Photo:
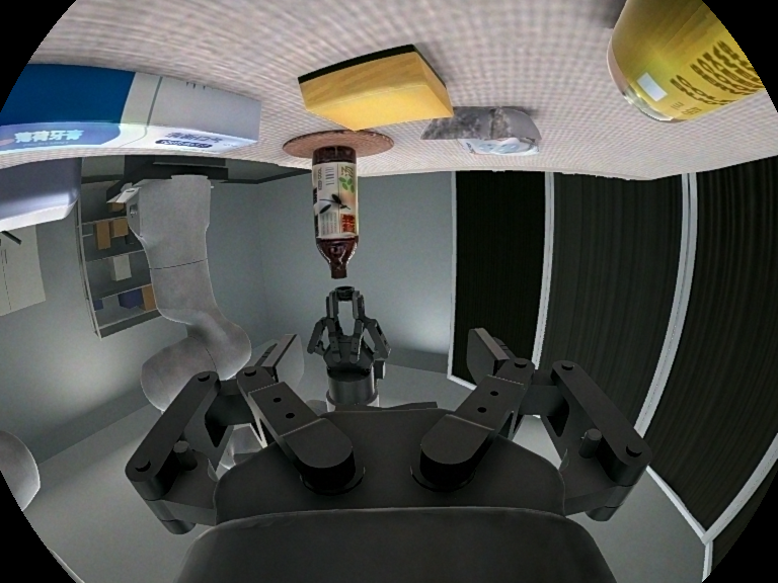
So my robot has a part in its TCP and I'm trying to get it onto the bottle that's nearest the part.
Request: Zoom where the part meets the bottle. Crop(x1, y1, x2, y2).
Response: crop(300, 230, 410, 340)
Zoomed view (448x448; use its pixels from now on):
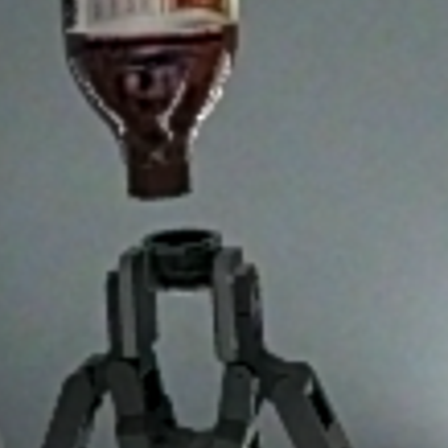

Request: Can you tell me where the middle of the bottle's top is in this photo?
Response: (159, 193)

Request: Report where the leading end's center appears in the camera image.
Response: (181, 237)

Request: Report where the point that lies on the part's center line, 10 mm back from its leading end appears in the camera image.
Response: (183, 264)

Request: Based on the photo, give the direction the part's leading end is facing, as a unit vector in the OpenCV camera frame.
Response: [-0.03, -0.97, -0.24]

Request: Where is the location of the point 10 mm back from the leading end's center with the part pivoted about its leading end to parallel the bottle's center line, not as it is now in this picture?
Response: (183, 263)

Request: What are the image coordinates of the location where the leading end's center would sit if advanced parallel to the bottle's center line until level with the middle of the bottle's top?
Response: (178, 192)
